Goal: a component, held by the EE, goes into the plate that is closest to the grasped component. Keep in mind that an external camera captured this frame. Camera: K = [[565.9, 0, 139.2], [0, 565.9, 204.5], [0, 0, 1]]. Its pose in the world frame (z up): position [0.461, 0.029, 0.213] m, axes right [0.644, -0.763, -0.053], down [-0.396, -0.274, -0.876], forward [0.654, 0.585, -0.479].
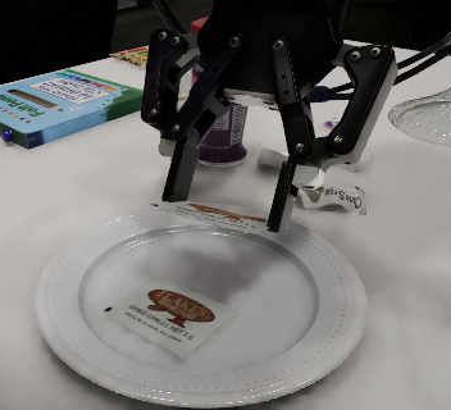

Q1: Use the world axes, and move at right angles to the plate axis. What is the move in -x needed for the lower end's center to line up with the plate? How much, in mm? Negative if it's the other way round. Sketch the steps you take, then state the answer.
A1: Move right ≈ -12.4 mm, along [0.56, -0.83, 0.00]
Move away from the camera ≈ -2.5 mm, along [0.83, 0.56, 0.00]
x: -12.4 × 0.56 + -2.5 × 0.83 = -9.0 mm
Answer: 9.0
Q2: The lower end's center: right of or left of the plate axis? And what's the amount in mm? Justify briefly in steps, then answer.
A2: Lower end at (218, 217), plate at (196, 278)
Gap along the axis ≈ 40.1 mm
Pushed straight in, it lands at (217, 276)
Its miss has a component of 21.0 px right
Scale that way ≈ 1.7 px/mm
Offset = 21.0 / 1.7 = 12.4 mm
Answer: Right, 12.4 mm
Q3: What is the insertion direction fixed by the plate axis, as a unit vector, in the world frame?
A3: [0.00, 0.00, -1.00]
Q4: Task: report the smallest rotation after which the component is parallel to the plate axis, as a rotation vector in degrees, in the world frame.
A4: [3, -20, 0]
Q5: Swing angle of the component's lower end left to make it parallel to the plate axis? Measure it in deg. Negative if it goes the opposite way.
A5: -8
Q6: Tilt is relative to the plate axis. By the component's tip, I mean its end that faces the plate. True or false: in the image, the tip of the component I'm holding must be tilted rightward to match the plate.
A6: True
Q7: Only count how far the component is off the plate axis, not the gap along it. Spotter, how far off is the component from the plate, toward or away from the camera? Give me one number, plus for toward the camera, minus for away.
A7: -2.5 mm
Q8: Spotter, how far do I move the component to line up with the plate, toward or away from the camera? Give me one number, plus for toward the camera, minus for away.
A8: +2.5 mm
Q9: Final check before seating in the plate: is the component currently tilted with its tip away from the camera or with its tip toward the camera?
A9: It is tilted with its tip 19° toward the camera.
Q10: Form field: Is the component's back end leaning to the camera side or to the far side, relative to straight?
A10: The back end leans 19° to the far side.
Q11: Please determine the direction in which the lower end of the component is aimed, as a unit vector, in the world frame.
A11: [-0.34, -0.05, -0.94]
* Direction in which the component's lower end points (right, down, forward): [-0.13, 0.97, 0.19]
